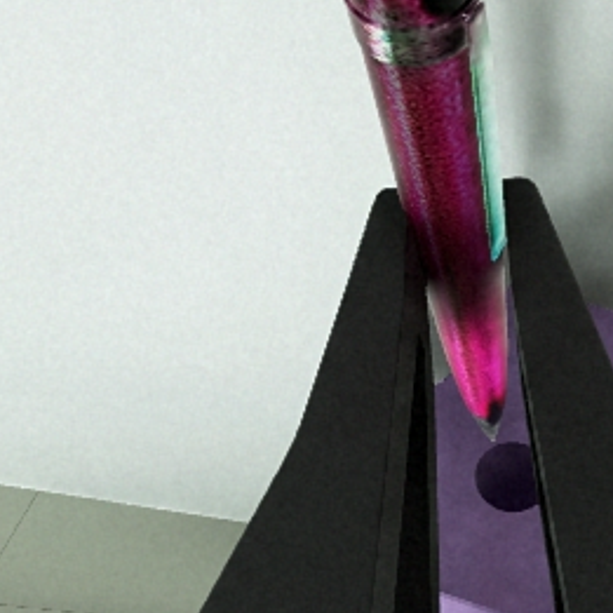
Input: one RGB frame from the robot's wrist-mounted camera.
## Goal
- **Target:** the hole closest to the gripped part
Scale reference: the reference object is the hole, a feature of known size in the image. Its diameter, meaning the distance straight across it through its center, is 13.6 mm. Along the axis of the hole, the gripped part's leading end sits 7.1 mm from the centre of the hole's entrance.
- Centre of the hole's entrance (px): x=512, y=476
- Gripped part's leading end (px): x=492, y=438
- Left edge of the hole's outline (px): x=474, y=473
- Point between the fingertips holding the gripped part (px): x=460, y=207
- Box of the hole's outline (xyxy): [475, 442, 550, 512]
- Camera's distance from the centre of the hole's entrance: 19.0 cm
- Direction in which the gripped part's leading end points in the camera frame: [0.02, 0.50, 0.86]
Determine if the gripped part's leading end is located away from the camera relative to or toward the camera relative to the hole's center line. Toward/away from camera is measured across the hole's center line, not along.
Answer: Away
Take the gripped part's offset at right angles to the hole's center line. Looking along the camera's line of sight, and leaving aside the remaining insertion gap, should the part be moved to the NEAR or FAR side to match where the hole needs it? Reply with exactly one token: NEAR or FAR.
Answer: NEAR
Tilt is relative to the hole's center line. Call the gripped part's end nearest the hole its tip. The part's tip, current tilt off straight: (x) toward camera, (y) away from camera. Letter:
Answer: y
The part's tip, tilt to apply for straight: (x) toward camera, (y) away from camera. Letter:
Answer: x
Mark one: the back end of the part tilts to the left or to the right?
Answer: left
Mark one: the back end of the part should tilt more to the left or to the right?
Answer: right
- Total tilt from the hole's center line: 12 deg
